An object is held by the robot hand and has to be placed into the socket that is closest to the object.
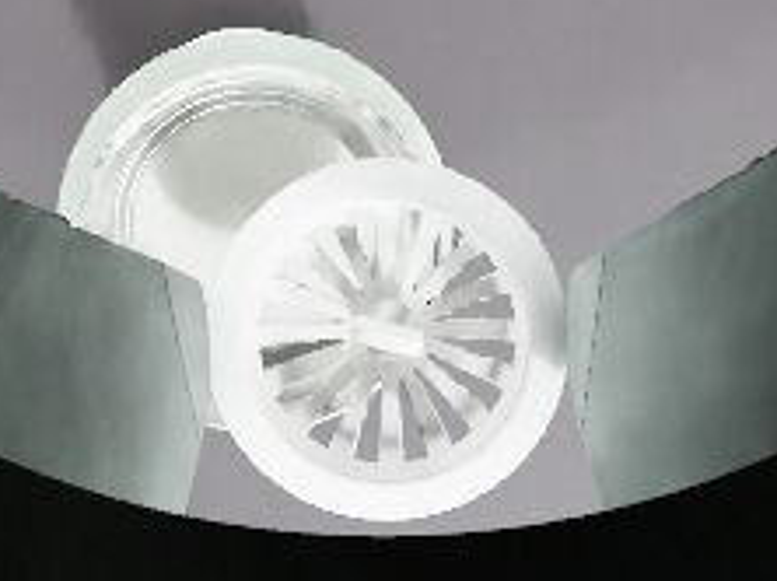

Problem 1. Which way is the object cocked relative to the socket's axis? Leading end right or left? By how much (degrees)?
right, 6°

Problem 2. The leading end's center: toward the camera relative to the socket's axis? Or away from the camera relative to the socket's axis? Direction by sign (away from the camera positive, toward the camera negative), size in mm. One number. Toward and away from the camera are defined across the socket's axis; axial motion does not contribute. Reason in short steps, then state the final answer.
Leading end at [388, 329], socket at [259, 261]
Gap along the axis ≈ 6.6 mm
Pushed straight in, it lands at [381, 315]
Its miss has a component of 91.3 px away from the camera
Scale that way ≈ 7.09 px/mm
Offset = 91.3 / 7.09 = 12.9 mm
Final answer: 12.9

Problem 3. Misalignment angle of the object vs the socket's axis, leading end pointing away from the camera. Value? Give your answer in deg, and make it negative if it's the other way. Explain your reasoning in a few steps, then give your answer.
Leading end at [388, 329]
10 mm back along its center line: [387, 336]
If it were straight, that would be at [401, 353]
The difference has a component of 20.0 px toward the camera
At about 7.68 px/mm, that's 20.0 / 7.68 = 2.6 mm
Its tail end leans asin(2.6 / 10) = 15° that way, so its leading end points away from the camera
Final answer: 15

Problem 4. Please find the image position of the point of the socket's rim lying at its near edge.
[199, 91]

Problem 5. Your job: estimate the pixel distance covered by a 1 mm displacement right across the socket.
7.4

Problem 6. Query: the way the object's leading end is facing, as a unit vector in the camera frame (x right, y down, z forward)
[-0.01, 0.07, 1.00]

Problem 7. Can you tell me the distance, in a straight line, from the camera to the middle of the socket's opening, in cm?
13.5 cm
